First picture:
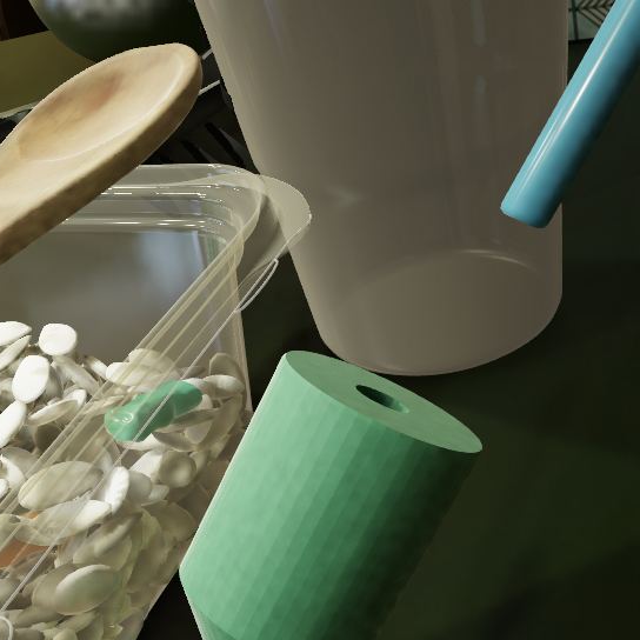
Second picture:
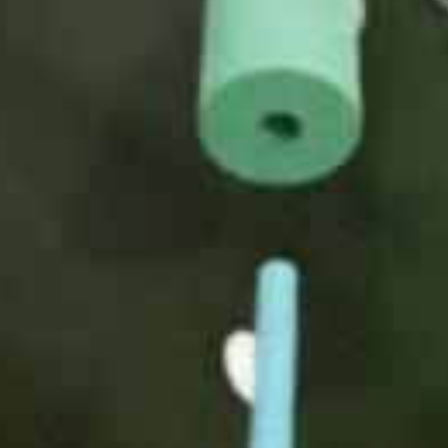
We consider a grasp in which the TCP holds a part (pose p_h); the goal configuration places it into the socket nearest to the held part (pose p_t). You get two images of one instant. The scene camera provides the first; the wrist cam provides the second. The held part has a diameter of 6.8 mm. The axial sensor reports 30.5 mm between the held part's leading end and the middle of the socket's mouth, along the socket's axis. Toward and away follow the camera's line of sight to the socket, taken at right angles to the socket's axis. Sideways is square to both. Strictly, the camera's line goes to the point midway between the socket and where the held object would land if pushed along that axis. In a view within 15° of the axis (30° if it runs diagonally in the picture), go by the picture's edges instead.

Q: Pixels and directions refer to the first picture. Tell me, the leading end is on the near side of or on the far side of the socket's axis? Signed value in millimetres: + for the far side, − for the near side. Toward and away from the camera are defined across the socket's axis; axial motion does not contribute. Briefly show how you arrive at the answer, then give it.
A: The first picture: leading end at (520, 221), socket at (382, 398)
The second picture: leading end at (278, 270), socket at (279, 128)
Let g be the gap along the axis, d the offset away from the first picture's camera, and s the offset to the right in the first picture
s ≈ 5.3 mm
In the first picture it looks 30.5 mm out along the axis: 0.98 g + 0.2 d = 30.5
In the second picture it looks 0.0 mm across the axis (right is positive): 0.85 d - 0.52 s = 0.0
Solving: g = 30.5 mm, d = 3.2 mm
So: 3.2
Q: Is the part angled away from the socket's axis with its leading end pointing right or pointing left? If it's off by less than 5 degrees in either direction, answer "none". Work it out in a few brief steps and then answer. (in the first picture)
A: Leading end at (520, 221)
20 mm back along its center line: (598, 84)
If it were straight, that would be at (595, 83)
The difference has a component of 3.7 px right
At about 7.93 px/mm, that's 3.7 / 7.93 = 0.5 mm
Its tail end leans asin(0.5 / 20) = 1° that way, so its leading end points left
So: none
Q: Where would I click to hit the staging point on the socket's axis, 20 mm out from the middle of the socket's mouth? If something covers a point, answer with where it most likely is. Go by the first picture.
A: (447, 275)
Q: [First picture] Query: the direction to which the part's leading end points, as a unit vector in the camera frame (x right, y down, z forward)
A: [-0.38, 0.87, 0.33]
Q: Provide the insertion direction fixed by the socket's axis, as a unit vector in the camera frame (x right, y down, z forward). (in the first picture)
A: [-0.36, 0.88, 0.31]
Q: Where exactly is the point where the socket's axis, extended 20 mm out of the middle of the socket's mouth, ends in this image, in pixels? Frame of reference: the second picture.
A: (278, 204)
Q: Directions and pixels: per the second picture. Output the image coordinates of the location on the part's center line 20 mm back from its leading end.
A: (274, 360)
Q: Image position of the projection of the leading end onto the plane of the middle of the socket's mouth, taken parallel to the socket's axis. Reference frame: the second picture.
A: (279, 151)
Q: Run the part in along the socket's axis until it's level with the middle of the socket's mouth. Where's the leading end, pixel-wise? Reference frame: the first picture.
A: (417, 411)
